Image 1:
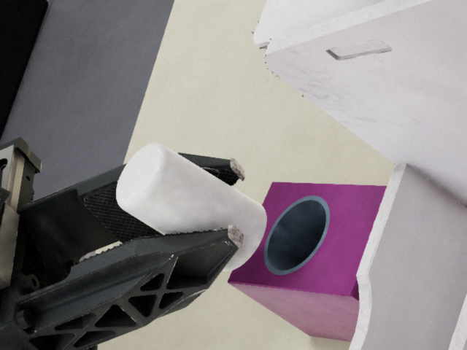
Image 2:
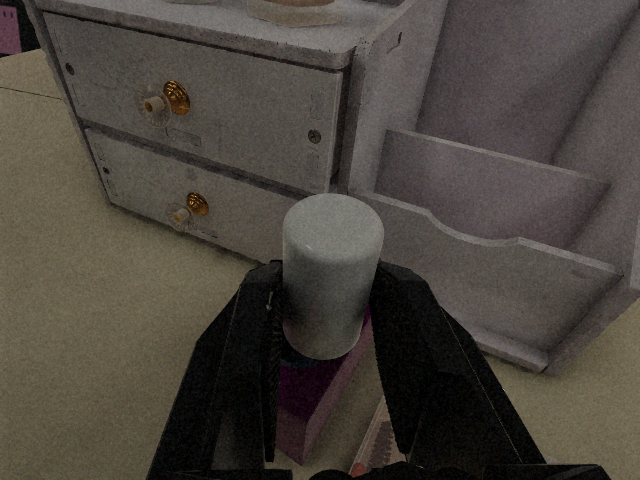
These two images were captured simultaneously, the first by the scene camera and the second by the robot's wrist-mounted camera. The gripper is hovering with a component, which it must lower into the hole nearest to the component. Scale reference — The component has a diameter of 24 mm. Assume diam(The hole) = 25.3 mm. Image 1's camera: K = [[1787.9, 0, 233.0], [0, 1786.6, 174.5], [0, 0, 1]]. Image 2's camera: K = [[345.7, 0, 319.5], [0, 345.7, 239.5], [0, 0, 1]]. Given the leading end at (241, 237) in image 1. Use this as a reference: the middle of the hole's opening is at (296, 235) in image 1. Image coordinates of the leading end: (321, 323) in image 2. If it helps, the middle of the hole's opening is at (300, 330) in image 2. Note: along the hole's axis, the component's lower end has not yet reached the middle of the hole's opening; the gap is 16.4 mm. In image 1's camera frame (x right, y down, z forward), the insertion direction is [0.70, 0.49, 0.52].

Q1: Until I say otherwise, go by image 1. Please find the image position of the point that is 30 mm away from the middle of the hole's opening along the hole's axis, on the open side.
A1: (230, 189)
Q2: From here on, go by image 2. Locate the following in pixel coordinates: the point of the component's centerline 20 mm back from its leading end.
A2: (326, 283)
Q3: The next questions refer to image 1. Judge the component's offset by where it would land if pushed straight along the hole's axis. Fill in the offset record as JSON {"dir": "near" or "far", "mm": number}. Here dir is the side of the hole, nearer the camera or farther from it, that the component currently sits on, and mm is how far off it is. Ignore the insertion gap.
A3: {"dir": "far", "mm": 0.7}
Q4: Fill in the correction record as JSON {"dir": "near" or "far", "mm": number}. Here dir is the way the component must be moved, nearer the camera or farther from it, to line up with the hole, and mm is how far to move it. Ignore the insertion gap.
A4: {"dir": "near", "mm": 0.7}
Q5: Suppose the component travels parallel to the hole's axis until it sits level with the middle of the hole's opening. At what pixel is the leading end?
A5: (276, 261)
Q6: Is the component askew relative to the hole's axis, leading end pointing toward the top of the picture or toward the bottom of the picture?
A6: Up
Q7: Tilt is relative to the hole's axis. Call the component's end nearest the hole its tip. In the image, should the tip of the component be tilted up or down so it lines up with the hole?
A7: down
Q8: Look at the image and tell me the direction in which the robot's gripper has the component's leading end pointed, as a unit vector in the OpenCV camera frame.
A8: [0.74, 0.47, 0.49]
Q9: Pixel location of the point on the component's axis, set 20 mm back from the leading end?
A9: (193, 208)
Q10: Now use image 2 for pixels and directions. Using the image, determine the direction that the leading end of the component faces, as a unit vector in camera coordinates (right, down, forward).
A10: [-0.06, 0.71, 0.70]
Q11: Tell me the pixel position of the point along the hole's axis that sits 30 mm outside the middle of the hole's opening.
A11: (303, 273)
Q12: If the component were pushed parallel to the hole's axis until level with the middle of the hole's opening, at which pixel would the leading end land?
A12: (318, 352)
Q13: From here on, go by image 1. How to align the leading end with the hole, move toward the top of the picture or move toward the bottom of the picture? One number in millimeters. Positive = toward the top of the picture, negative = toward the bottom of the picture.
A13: 10.4
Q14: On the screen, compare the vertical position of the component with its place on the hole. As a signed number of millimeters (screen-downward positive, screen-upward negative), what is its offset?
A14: +10.4 mm
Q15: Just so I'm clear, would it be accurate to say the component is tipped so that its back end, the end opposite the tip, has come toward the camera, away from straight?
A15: No
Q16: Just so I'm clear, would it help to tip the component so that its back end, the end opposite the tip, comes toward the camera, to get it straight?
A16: Yes
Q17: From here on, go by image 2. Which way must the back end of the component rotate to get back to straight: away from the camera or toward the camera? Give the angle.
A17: Away from the camera, 3°
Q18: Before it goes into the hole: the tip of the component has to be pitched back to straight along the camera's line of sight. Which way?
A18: Toward the lens
